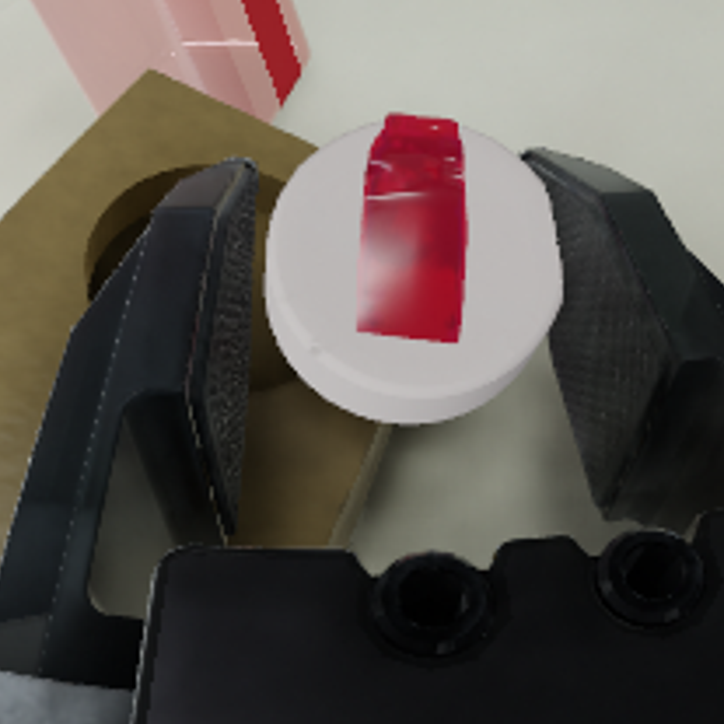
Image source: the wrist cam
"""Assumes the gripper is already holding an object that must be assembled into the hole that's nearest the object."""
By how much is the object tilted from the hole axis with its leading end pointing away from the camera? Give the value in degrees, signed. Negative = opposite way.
17

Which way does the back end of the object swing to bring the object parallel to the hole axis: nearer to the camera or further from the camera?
Further

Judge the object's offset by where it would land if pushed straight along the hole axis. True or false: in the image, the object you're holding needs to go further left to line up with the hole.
True

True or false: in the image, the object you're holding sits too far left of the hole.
False

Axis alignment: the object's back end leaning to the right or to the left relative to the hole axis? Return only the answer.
Left

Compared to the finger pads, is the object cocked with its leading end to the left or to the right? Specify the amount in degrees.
Left, 1 deg

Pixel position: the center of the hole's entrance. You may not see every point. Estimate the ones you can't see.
(223, 268)

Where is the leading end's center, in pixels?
(409, 282)

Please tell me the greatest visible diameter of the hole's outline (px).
275 px

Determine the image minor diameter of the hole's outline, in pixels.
226 px

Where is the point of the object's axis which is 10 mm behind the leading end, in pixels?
(417, 257)

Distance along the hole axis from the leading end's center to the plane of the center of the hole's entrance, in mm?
10.0 mm

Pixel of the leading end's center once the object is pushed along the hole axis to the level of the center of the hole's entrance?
(390, 318)
